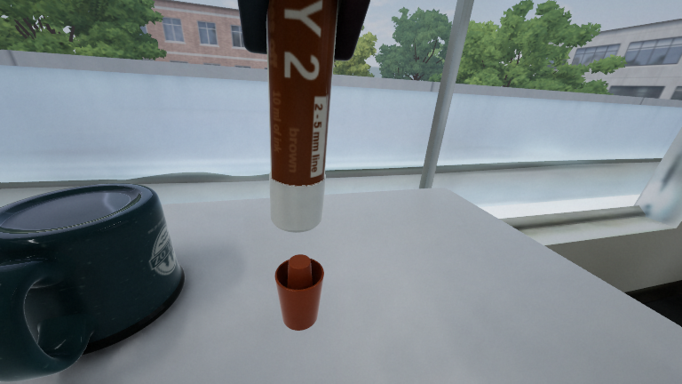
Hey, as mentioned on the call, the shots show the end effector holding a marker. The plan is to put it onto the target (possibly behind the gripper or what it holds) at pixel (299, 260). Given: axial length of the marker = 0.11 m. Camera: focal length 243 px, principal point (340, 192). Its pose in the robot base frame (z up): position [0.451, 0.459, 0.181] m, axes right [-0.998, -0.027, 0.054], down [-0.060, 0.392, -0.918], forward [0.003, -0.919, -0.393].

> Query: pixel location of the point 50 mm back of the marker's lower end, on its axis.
(300, 54)
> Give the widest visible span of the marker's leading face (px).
52 px
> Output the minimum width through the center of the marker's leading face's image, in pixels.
29 px
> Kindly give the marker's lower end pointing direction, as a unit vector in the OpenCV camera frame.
[-0.10, 0.89, 0.45]
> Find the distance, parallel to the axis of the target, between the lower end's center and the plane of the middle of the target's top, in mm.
18.5 mm
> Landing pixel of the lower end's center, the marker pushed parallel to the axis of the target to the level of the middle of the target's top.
(297, 260)
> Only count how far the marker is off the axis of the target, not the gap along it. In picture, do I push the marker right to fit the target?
Yes
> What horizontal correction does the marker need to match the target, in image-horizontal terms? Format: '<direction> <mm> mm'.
right 0.7 mm
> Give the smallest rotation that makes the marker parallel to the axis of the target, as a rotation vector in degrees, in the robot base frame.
[4, 3, 0]
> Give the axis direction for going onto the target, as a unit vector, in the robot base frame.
[0.00, 0.00, -1.00]
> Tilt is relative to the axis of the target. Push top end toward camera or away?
away
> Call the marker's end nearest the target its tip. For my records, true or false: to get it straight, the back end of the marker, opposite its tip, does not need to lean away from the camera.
False
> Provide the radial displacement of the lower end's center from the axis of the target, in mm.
0.7 mm
